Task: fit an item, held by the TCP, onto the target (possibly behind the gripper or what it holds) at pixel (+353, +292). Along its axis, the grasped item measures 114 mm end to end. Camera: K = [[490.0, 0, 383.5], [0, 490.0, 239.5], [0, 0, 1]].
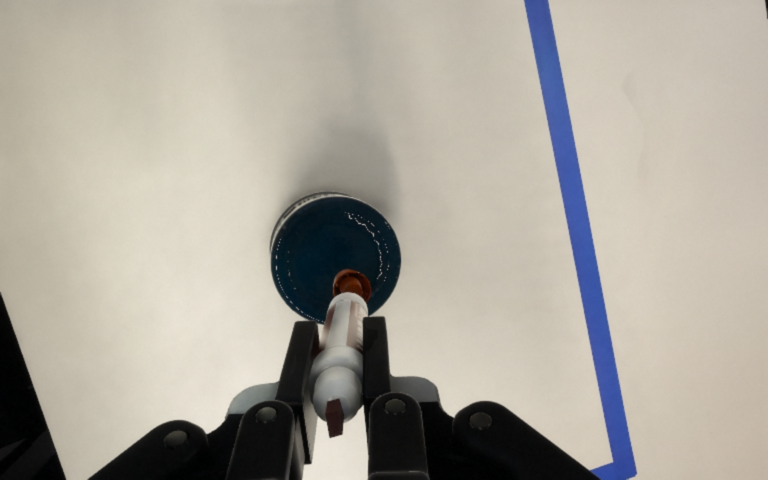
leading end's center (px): (348, 311)
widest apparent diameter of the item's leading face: 39 px
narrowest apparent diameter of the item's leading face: 38 px
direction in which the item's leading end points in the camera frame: [-0.04, -0.08, 1.00]
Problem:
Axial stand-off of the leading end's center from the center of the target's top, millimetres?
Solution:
Can't tell exactly when looking along the axis: about 4 to 28 mm. A side view would settle it.
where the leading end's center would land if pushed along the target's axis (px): (345, 306)
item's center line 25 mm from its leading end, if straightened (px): (354, 325)
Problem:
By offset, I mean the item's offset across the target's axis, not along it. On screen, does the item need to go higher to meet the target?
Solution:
Yes
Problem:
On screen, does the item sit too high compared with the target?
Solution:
No
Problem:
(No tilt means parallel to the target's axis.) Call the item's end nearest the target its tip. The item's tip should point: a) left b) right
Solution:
a
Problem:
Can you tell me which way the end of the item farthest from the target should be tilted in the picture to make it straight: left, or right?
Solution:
Right
